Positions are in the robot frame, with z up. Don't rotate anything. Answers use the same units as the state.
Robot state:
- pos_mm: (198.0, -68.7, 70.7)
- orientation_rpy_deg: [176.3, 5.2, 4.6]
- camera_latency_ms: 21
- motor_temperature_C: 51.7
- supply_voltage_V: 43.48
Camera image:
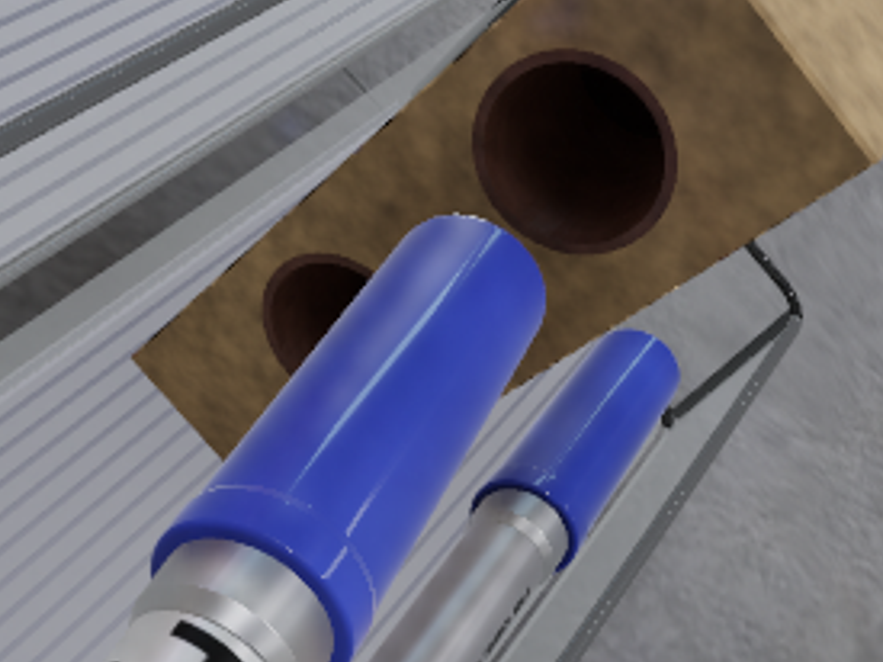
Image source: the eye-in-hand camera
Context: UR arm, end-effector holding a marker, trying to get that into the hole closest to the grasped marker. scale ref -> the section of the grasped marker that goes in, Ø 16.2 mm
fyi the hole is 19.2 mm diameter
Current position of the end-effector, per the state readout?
(198.0, -68.7, 70.7)
